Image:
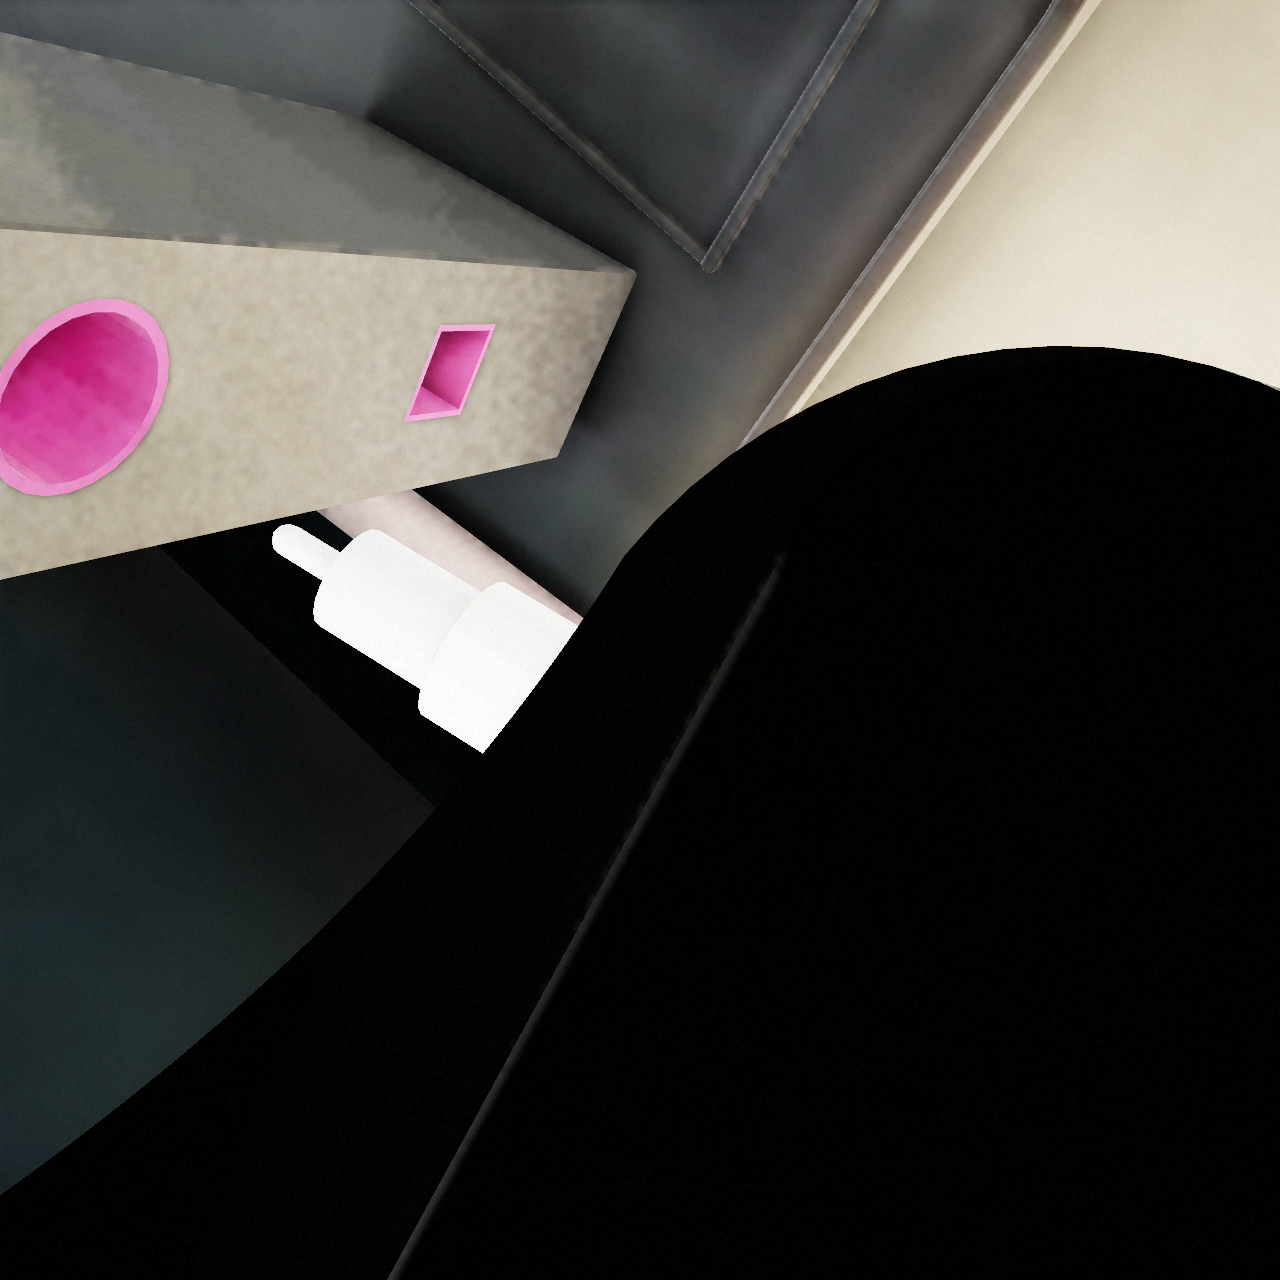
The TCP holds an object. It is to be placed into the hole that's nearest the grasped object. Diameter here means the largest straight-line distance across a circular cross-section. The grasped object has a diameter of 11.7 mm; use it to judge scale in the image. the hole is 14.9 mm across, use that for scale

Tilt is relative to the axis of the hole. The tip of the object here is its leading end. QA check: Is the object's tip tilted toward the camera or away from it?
The tip is tilted 4° toward the camera.
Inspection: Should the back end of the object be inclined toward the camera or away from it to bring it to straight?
The back end should be inclined 4° toward the camera.
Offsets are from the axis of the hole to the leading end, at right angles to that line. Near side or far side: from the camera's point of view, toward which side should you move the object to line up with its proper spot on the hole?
Near side
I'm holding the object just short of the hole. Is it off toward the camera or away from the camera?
It's off away from the camera.
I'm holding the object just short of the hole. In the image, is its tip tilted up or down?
Down
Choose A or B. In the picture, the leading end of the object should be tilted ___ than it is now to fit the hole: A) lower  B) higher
B
